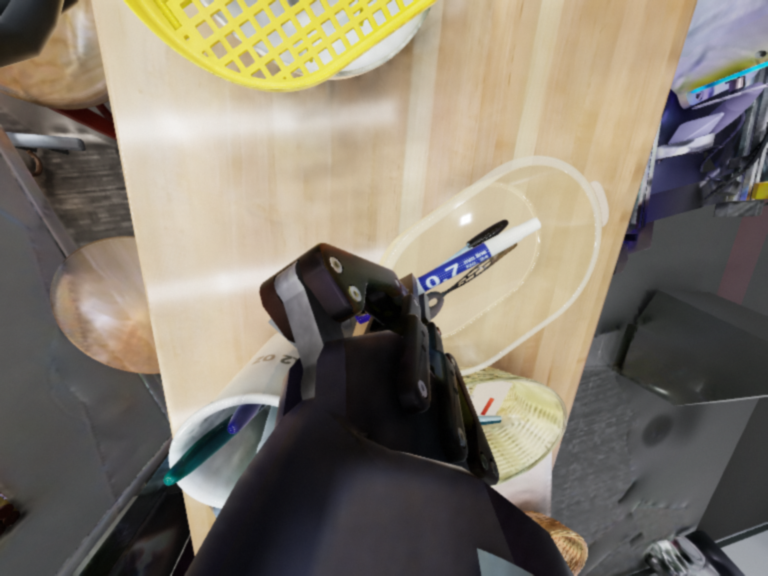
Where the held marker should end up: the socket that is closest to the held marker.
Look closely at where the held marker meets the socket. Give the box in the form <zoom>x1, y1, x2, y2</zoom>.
<zoom>300, 270, 400, 370</zoom>
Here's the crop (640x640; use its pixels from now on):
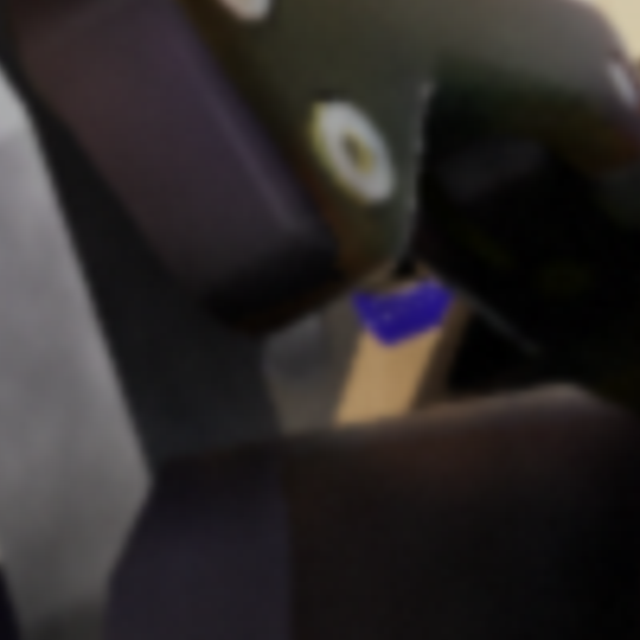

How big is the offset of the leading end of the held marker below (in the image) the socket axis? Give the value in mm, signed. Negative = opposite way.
3.8

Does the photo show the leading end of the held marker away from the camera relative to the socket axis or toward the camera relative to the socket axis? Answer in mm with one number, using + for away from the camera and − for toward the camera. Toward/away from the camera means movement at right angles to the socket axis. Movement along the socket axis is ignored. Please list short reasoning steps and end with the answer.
Leading end at (376, 310), socket at (284, 322)
Gap along the axis ≈ 16.3 mm
Pushed straight in, it lands at (274, 360)
Its miss has a component of 24.5 px toward the camera
Scale that way ≈ 4.46 px/mm
Offset = 24.5 / 4.46 = 5.5 mm
=> -5.5

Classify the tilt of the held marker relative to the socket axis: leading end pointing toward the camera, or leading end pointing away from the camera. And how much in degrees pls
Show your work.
Leading end at (376, 310)
10 mm back along its center line: (443, 275)
If it were straight, that would be at (442, 279)
The difference has a component of 2.7 px away from the camera
At about 3.84 px/mm, that's 2.7 / 3.84 = 0.7 mm
Its back end leans asin(0.7 / 10) = 4° that way, so its leading end points toward the camera
=> toward, 4°

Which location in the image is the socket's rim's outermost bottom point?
(310, 377)

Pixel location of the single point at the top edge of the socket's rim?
(258, 267)

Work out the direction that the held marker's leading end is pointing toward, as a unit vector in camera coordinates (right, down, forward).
[-0.83, 0.47, 0.29]

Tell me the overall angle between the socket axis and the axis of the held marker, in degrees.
5°
